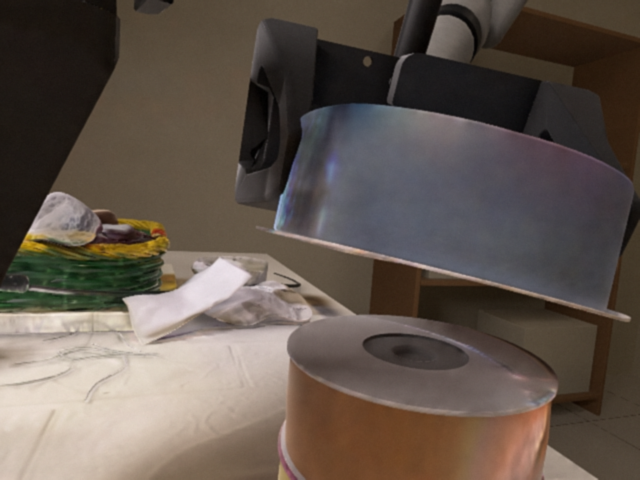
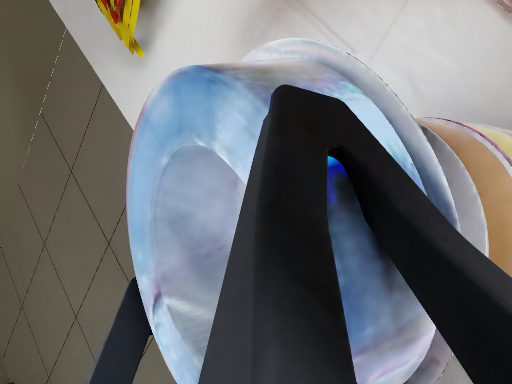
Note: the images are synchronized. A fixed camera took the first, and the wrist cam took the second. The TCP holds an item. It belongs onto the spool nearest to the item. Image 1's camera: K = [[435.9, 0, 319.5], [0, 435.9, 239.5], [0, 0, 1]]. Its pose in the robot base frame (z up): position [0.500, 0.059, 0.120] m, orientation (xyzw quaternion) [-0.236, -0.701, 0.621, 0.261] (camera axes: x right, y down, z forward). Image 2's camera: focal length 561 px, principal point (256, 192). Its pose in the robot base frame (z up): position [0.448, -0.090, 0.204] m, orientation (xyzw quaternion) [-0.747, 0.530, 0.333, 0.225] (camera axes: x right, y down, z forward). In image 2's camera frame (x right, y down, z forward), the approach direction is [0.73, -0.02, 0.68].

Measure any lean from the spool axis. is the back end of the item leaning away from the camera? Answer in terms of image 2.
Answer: yes
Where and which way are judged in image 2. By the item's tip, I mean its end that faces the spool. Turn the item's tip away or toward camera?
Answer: away
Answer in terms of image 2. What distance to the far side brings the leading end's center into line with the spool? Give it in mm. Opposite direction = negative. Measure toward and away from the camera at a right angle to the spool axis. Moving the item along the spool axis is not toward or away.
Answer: 0
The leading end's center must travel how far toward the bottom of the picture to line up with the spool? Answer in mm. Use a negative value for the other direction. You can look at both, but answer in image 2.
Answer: 4
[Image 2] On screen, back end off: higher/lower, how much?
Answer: Lower, 8°
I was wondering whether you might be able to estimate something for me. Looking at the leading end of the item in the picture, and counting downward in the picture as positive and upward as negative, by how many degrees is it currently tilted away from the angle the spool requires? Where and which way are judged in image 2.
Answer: -8°
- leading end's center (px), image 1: (419, 271)
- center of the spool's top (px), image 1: (414, 349)
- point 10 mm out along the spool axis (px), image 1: (417, 313)
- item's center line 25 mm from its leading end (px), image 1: (441, 177)
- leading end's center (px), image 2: (303, 230)
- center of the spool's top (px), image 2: (360, 239)
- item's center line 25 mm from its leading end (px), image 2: (218, 255)
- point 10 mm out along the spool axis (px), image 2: (336, 242)
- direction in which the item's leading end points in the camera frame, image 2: [0.78, -0.17, 0.60]
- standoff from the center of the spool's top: 22 mm
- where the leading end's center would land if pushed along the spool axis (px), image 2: (358, 225)
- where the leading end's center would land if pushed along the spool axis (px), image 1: (412, 353)
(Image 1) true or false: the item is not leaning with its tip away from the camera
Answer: true
